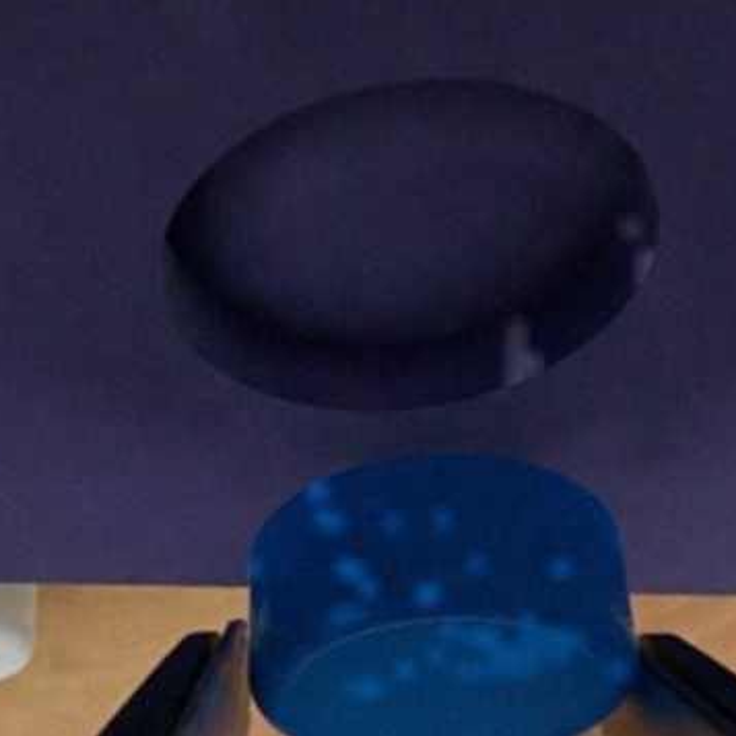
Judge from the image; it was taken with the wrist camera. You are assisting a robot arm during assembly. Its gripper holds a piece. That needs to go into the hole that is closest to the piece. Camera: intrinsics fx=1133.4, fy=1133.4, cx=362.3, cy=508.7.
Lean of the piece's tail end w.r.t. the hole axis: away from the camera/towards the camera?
towards
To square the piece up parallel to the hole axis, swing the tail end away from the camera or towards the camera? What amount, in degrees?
away, 9°
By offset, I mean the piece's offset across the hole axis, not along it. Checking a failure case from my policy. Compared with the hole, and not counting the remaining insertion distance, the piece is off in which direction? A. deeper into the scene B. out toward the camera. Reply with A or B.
A
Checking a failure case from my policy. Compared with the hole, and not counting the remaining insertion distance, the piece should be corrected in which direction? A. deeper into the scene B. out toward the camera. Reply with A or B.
B
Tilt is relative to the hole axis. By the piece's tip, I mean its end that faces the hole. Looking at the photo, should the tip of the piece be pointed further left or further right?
It should be pointed further left.
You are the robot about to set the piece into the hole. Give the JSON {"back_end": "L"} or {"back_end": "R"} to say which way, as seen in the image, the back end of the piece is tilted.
{"back_end": "L"}
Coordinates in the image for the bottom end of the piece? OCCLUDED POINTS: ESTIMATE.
(434, 567)
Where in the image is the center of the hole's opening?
(409, 276)
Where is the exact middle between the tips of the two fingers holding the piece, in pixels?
(436, 616)
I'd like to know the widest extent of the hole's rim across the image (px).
504 px
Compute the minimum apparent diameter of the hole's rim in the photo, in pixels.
325 px
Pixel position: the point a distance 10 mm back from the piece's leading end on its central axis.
(442, 676)
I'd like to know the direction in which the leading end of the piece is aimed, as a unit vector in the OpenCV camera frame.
[-0.02, -0.81, 0.59]
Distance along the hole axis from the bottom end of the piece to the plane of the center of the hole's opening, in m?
0.0149 m
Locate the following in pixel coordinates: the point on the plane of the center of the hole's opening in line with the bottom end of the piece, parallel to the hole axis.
(412, 414)
